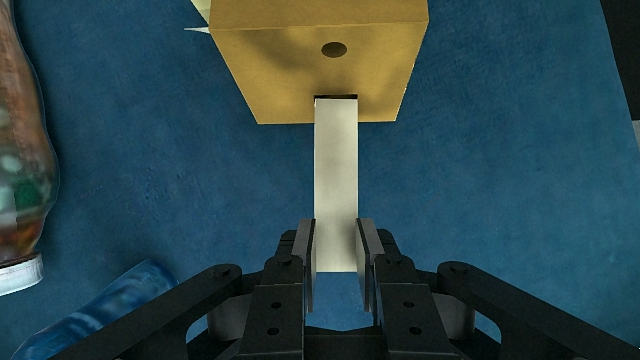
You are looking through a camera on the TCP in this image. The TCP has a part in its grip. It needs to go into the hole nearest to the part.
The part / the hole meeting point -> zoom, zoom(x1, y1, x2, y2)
zoom(200, 30, 430, 260)
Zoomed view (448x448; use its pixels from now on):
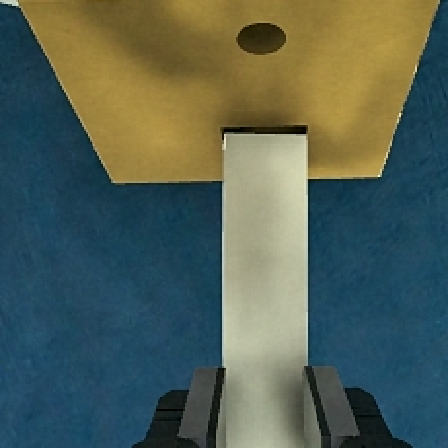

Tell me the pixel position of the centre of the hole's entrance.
(263, 135)

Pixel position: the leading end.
(264, 139)

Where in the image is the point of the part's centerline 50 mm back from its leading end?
(264, 354)

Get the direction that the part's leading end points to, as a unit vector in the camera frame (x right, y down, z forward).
[0.00, -1.00, 0.08]

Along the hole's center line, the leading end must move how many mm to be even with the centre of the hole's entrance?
3 mm

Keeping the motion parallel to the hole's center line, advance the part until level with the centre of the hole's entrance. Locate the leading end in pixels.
(263, 127)

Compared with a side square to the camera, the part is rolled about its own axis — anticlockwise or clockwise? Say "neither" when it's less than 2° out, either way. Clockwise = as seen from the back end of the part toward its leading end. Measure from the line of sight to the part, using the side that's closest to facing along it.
Clockwise

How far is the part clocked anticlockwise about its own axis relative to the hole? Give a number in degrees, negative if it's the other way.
-7

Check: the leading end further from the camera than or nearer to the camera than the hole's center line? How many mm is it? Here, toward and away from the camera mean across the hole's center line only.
Nearer, 4 mm

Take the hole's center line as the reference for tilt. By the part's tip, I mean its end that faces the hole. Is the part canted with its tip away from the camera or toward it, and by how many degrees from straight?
Tip toward the camera, 11°

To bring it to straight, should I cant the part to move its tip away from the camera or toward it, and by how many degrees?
Tip away from the camera, 11°

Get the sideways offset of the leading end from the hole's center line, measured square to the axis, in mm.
4 mm
